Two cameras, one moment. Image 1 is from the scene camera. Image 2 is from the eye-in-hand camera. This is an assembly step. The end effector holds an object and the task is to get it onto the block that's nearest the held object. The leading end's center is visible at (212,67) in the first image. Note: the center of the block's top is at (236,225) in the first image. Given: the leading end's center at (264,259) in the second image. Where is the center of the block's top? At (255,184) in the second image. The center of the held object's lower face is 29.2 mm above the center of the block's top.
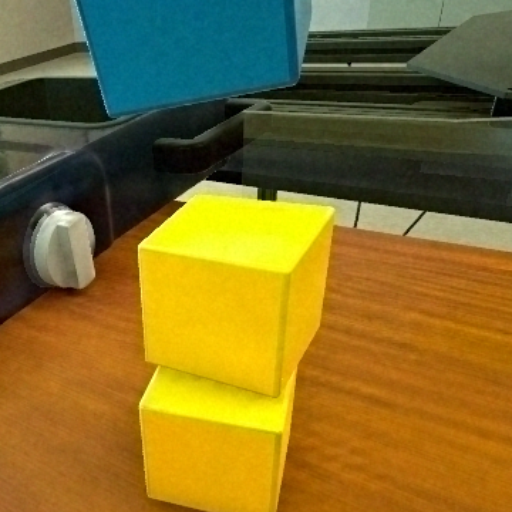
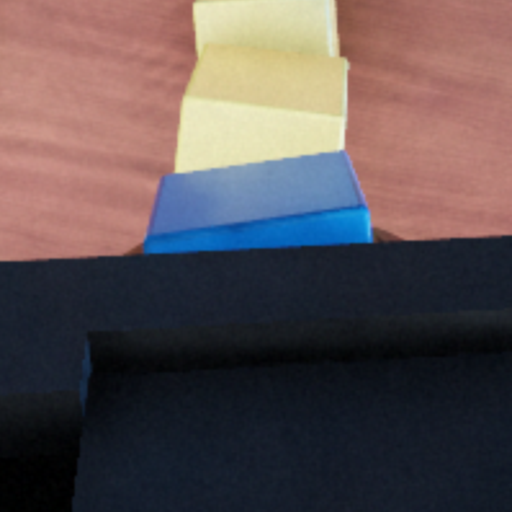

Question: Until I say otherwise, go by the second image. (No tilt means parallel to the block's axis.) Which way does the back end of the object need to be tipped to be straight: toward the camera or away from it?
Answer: The back end needs to be tipped away from the camera.
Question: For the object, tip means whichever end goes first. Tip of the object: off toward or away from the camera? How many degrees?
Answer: Away, 12°
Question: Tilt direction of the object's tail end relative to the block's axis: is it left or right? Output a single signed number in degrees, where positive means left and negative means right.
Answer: -4
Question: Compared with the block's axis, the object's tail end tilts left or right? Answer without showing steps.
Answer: Right
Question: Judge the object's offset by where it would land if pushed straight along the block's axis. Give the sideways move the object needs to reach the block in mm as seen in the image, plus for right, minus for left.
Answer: -3.3 mm
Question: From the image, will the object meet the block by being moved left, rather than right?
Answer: Yes
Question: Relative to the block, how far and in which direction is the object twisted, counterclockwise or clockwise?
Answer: It's twisted 12° counterclockwise.
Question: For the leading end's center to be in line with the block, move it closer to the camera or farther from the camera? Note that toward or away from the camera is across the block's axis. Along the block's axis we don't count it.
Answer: Farther
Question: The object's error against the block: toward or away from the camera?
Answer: Toward
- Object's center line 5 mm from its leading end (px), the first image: (207,36)
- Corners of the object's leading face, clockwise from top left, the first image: (150,54), (312,17), (299,86), (106,121)
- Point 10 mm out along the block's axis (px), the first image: (238,175)
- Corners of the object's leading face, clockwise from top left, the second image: (158,174), (347,147), (371,344), (176,375)
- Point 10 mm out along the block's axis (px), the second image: (250,213)
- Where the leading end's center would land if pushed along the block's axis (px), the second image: (277,168)
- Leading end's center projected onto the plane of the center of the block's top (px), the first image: (213,230)
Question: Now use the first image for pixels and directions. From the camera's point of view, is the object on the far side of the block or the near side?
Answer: The near side
